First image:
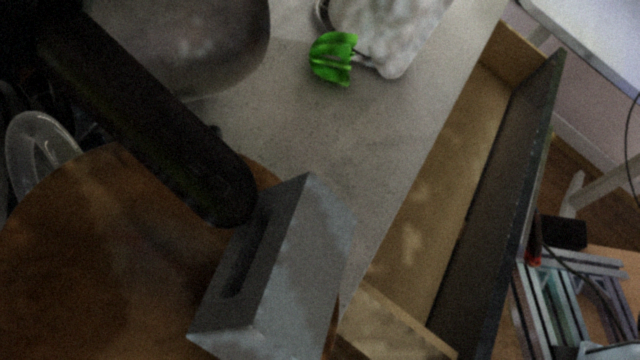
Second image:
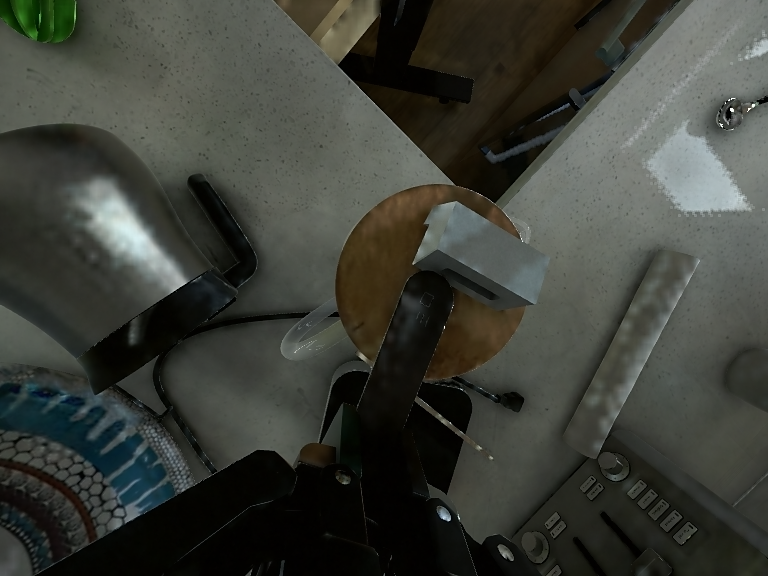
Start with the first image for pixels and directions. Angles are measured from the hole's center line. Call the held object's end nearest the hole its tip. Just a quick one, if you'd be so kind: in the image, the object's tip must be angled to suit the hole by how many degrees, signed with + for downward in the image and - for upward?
-2°

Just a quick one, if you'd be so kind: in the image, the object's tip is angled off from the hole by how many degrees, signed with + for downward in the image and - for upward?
+2°

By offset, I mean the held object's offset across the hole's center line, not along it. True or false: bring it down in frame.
True

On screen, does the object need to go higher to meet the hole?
No

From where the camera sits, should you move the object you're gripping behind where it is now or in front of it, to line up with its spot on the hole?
In front

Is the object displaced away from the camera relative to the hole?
Yes

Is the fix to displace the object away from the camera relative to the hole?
No

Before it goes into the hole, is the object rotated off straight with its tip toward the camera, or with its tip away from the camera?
It's rotated with its tip away from the camera.
